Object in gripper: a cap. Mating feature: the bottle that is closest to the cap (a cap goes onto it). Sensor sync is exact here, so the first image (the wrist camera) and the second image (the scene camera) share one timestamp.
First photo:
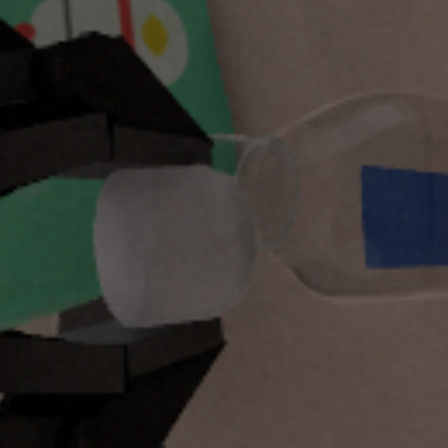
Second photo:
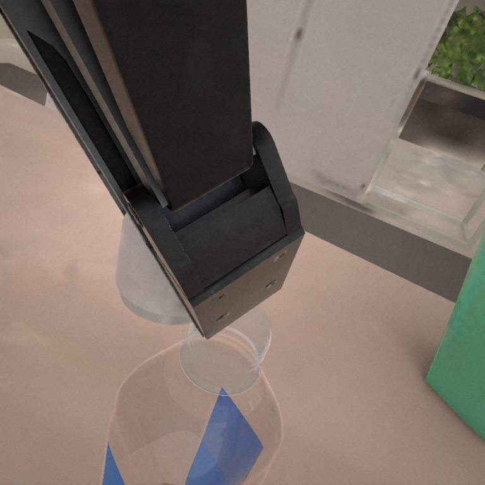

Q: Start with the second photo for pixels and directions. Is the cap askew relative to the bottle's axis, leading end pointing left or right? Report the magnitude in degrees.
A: 1.3 deg right

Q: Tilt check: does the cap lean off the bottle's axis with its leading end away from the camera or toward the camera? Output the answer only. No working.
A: Toward

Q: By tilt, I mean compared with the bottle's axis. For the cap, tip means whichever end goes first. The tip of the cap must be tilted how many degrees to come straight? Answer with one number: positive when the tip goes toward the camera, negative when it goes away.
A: -4.8°

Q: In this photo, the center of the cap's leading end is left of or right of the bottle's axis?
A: Left
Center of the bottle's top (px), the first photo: [209, 189]
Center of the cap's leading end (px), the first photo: [222, 239]
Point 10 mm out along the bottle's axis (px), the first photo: [172, 187]
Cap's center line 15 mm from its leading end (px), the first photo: [159, 245]
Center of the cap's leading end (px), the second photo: [168, 293]
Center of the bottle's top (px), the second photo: [232, 325]
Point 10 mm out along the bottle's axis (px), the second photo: [240, 302]
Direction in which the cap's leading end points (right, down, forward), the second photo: [-0.25, 0.85, 0.46]
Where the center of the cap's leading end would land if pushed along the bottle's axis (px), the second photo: [164, 310]
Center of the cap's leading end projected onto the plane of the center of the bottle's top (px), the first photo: [250, 239]

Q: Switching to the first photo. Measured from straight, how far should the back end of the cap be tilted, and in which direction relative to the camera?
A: 1.6°, toward the camera
